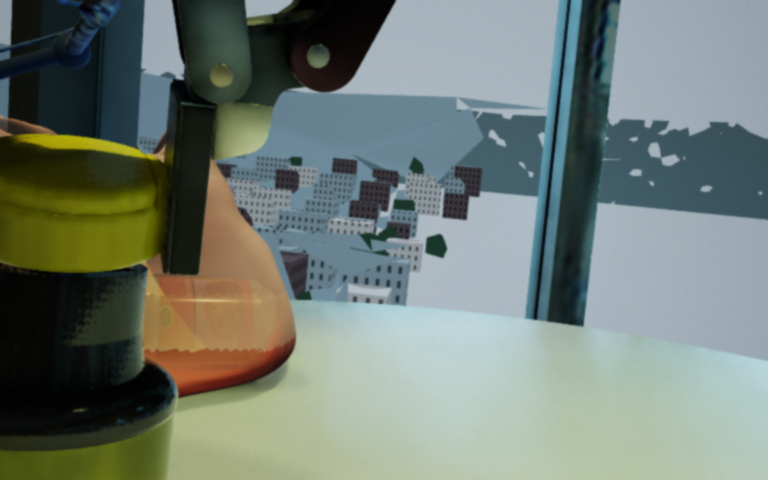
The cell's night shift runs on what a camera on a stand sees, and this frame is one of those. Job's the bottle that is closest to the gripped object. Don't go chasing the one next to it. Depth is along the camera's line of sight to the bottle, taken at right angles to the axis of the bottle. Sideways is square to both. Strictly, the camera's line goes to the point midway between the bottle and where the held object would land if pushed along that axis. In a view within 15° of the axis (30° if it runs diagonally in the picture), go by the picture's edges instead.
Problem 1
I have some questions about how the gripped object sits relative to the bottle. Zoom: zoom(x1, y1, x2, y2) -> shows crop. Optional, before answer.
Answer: zoom(0, 140, 250, 390)
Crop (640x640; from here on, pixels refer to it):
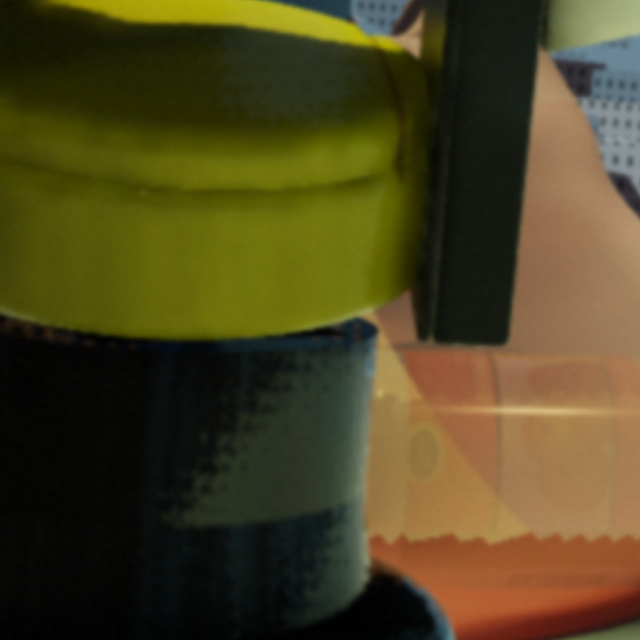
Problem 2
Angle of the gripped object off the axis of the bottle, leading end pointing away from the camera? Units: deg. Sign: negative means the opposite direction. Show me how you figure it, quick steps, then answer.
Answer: If it were straight, the gripped object would be seen about 84° from end-on
It's seen about 67° from end-on
Its back end leans 84 - 67 = 17° nearer to the camera, so its leading end points further from the camera
Final answer: 17
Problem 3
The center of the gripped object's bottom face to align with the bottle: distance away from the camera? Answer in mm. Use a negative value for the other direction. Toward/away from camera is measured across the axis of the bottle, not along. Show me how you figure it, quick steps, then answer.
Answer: Leading end at (176, 234), bottle at (171, 316)
Gap along the axis ≈ 6.8 mm
Pushed straight on, it lands at (171, 314)
Its miss has a component of 1.5 px further from the camera
Scale that way ≈ 1.78 px/mm
Offset = 1.5 / 1.78 = 0.8 mm
Final answer: -0.8
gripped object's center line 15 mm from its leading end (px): (186, 63)
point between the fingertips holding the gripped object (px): (172, 296)
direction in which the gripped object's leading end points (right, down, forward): [-0.21, 0.92, 0.34]
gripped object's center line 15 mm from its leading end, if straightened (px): (186, 55)
